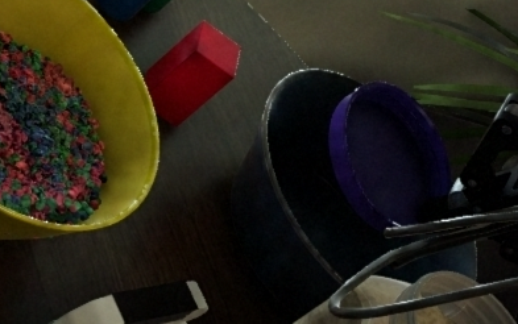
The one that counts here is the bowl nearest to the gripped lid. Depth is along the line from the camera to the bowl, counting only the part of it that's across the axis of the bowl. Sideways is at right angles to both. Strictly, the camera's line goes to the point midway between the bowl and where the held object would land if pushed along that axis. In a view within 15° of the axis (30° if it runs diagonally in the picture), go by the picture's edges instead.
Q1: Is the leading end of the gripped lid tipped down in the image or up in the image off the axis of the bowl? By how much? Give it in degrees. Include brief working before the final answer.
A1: Leading end at (380, 164)
10 mm back along its center line: (392, 159)
If it were straight, that would be at (391, 155)
The difference has a component of 3.3 px down in the image
At about 1.69 px/mm, that's 3.3 / 1.69 = 2.0 mm
Its back end leans asin(2.0 / 10) = 12° that way, so its leading end points up in the image
Answer: Up, 12°
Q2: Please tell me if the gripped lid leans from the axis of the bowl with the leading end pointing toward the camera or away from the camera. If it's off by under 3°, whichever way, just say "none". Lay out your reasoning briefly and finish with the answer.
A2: Leading end at (380, 164)
10 mm back along its center line: (392, 159)
If it were straight, that would be at (391, 155)
The difference has a component of 0.8 px toward the camera
At about 0.9 px/mm, that's 0.8 / 0.9 = 0.9 mm
Its back end leans asin(0.9 / 10) = 5° that way, so its leading end points away from the camera
Answer: Away
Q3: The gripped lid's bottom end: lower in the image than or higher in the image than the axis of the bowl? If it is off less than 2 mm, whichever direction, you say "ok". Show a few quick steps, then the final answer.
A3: Leading end at (380, 164), bowl at (373, 193)
Gap along the axis ≈ 12.0 mm
Pushed straight in, it lands at (366, 174)
Its miss has a component of 18.7 px up in the image
Scale that way ≈ 1.68 px/mm
Offset = 18.7 / 1.68 = 11.1 mm
Answer: Higher
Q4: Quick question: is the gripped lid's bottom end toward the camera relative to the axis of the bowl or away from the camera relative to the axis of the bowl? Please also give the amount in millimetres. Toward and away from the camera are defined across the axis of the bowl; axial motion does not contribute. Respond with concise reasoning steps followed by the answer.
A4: Leading end at (380, 164), bowl at (373, 193)
Gap along the axis ≈ 12.0 mm
Pushed straight in, it lands at (366, 174)
Its miss has a component of 5.6 px away from the camera
Scale that way ≈ 0.92 px/mm
Offset = 5.6 / 0.92 = 6.1 mm
Answer: Away, 6.1 mm
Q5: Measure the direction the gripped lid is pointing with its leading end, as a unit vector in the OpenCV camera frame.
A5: [-0.68, 0.33, 0.65]
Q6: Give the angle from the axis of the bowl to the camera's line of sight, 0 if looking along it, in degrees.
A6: 57°
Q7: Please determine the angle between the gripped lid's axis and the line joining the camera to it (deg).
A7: 53°
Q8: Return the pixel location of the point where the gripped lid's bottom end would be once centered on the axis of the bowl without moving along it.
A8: (386, 182)
